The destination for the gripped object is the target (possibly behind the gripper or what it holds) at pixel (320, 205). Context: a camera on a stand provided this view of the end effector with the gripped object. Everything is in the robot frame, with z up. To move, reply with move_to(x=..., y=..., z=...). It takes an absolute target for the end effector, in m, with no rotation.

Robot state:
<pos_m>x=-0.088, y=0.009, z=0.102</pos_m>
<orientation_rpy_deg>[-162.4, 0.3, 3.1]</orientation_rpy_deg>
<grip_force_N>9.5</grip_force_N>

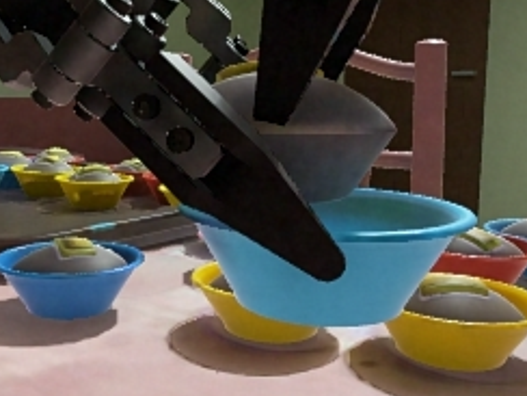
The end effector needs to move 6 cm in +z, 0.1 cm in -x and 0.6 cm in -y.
move_to(x=-0.089, y=0.003, z=0.162)
